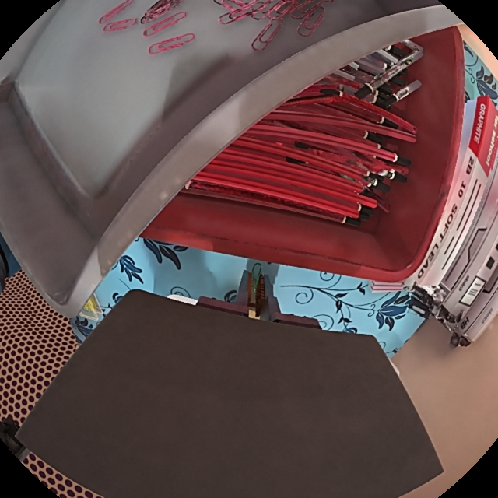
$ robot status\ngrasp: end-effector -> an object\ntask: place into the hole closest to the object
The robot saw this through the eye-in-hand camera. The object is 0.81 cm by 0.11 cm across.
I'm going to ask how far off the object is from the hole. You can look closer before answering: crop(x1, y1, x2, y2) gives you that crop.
crop(200, 240, 300, 340)
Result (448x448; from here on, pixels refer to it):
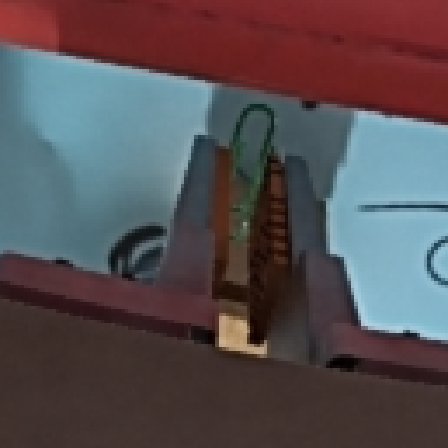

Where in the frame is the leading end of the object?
[222, 241]

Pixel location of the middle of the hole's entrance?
[233, 292]

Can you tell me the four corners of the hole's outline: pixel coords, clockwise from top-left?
[205, 275], [263, 290], [262, 308], [202, 293]

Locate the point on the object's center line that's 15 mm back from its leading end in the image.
[244, 174]

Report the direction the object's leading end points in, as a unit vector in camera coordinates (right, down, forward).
[-0.27, 0.90, 0.34]

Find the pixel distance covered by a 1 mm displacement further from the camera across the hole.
3.0

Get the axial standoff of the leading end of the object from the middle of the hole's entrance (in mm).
17.1

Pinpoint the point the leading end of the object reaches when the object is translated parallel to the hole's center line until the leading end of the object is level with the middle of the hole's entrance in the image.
[199, 305]

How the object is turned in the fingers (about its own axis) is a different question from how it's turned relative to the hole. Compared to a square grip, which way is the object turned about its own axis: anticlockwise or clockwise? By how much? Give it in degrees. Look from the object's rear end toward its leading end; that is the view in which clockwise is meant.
Unclear from this view: somewhere between 23° clockwise and 10° anticlockwise. I'd look again from closer, or from another side.

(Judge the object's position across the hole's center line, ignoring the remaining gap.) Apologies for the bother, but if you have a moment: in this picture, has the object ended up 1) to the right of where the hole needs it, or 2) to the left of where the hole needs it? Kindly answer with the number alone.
2

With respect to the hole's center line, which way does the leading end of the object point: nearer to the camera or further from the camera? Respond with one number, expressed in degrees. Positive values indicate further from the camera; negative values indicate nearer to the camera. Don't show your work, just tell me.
-6

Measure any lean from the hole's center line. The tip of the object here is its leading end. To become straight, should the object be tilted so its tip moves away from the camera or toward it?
It should be tilted so its tip moves away from the camera.

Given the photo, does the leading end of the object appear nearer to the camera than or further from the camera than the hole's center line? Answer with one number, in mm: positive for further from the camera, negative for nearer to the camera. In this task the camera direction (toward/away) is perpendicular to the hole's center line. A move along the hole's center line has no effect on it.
-7.6

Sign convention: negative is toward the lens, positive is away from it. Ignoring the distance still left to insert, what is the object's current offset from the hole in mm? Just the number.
-7.6

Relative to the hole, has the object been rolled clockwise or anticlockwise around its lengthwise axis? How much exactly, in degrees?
Unclear from this view: probably between 17° clockwise and 16° anticlockwise. I'd look again from closer, or from another side.

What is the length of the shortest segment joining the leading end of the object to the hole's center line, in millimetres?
9.5
